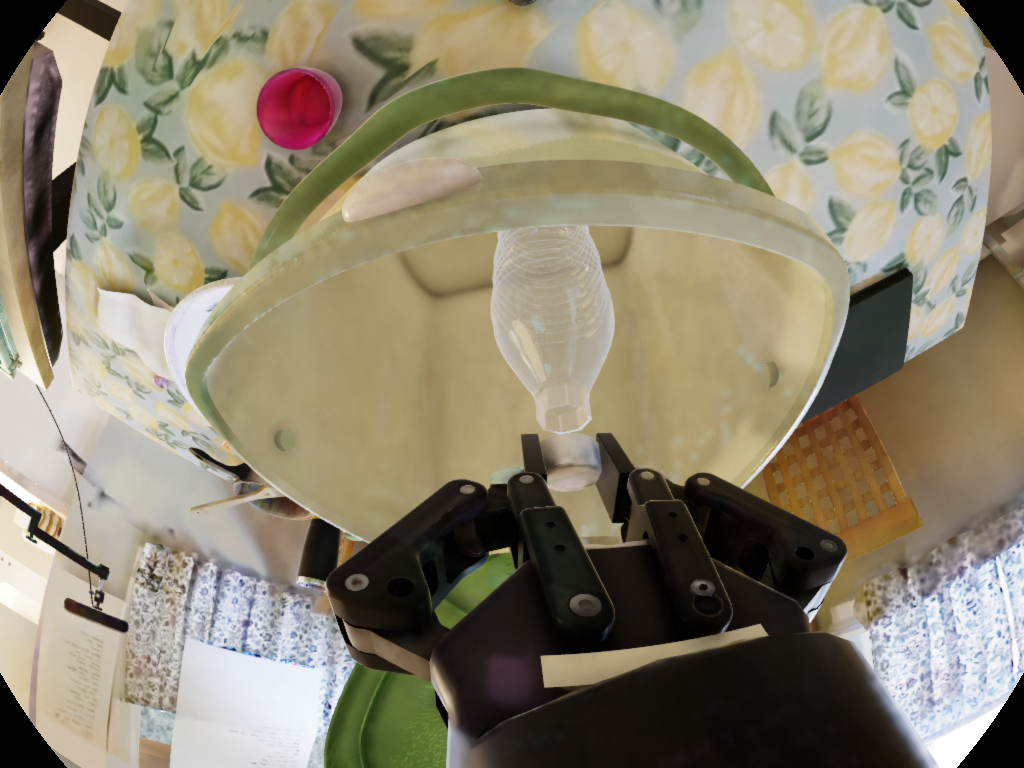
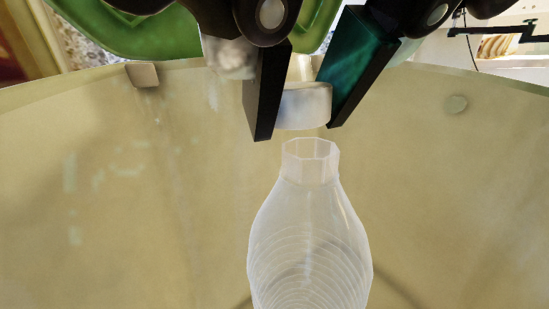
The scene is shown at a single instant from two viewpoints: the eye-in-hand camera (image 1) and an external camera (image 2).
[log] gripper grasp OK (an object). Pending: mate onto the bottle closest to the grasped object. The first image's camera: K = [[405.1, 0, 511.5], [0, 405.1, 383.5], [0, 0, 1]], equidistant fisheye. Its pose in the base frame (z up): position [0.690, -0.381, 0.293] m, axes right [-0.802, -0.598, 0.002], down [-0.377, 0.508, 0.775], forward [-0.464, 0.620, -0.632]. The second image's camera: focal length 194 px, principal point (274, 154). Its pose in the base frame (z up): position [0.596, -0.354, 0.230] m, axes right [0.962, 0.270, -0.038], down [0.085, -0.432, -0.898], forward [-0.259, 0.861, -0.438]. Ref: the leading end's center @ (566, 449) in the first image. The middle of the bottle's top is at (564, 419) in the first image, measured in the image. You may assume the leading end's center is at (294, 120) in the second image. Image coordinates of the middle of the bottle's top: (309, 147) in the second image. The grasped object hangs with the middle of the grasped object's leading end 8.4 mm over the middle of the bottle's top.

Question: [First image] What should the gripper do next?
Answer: Move the object 10.1 mm to the near side. Then guide it straight on.
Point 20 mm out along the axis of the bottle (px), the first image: (568, 462)
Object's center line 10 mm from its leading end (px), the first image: (568, 470)
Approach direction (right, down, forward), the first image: [0.00, -0.77, 0.63]
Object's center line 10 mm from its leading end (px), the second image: (294, 95)
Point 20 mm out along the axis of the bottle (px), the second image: (311, 94)
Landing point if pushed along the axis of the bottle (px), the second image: (294, 139)
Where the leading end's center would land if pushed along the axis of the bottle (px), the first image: (564, 432)
